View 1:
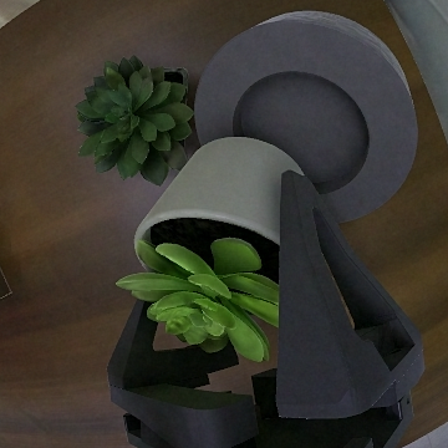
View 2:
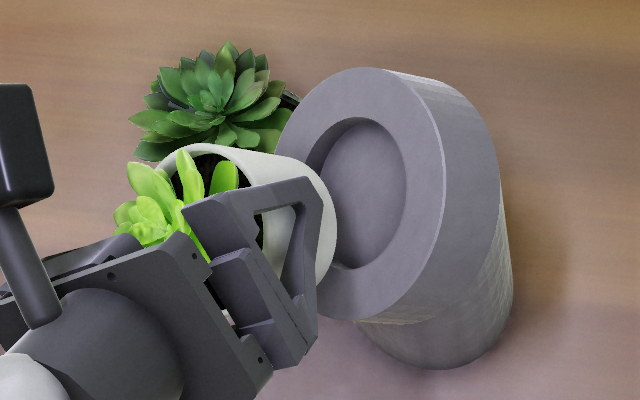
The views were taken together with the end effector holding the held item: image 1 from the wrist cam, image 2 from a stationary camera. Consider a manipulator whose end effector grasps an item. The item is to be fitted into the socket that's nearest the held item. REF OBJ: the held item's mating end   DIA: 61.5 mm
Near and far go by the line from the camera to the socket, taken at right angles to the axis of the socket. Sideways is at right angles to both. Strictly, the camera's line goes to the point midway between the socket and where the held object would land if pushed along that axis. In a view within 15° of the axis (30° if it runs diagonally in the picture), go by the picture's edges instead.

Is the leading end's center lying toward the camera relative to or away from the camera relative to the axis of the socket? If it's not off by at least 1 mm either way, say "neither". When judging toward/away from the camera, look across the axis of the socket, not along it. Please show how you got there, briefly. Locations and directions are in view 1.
View 1: leading end at (246, 186), socket at (298, 139)
View 2: leading end at (282, 228), socket at (350, 193)
Let g be the gap along the axis, d the offset away from view 1's camera, and s the offset to the right in view 1
s ≈ -10.5 mm
In view 1 it looks 31.0 mm out along the axis: 0.54 g + 0.84 d + 0.06 s = 31.0
In view 2 it looks 18.3 mm across the axis (down is positive): 0.77 d + 0.64 s = 18.3
Solving: g = 8.0 mm, d = 32.5 mm
Answer: Away
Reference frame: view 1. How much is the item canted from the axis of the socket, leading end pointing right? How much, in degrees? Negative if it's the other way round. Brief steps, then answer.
Leading end at (246, 186)
50 mm back along its center line: (220, 273)
If it were straight, that would be at (198, 265)
The difference has a component of 23.4 px right
At about 2.65 px/mm, that's 23.4 / 2.65 = 8.8 mm
Its rear end leans asin(8.8 / 50) = 10° that way, so its leading end points left
Answer: -10
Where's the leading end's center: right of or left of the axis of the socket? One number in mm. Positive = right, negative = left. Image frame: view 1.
-10.5
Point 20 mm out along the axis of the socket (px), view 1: (286, 165)
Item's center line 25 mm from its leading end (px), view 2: (243, 230)
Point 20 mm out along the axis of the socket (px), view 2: (315, 188)
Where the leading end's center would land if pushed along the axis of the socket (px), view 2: (296, 230)
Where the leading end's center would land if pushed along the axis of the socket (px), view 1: (251, 177)
